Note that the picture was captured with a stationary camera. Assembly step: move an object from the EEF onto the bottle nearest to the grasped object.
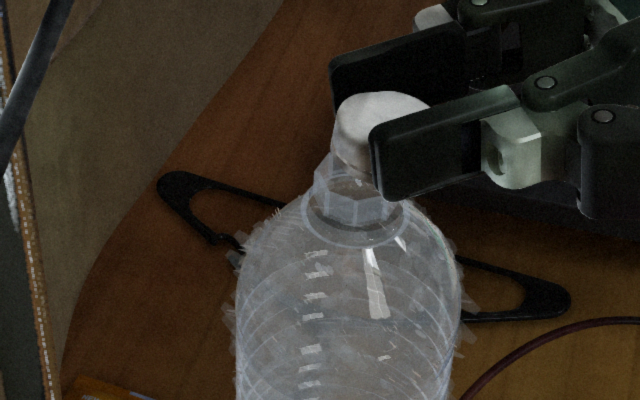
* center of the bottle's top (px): (358, 174)
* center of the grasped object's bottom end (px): (383, 154)
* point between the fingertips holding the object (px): (354, 131)
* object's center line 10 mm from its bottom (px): (389, 123)
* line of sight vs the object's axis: 55°
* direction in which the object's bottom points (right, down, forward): [-0.12, 0.78, 0.61]
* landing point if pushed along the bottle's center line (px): (382, 161)

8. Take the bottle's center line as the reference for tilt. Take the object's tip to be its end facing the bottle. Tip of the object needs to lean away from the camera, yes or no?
Yes

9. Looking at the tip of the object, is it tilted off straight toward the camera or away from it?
Toward

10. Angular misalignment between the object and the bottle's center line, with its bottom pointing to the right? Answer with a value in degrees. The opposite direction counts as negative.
-4

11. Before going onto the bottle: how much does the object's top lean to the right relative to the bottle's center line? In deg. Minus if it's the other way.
4

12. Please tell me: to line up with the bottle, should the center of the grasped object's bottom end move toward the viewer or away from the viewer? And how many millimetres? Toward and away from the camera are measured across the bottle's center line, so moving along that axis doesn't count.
toward, 6.1 mm

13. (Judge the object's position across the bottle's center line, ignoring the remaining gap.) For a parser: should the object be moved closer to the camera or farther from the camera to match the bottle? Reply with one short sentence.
It should be moved closer to the camera.
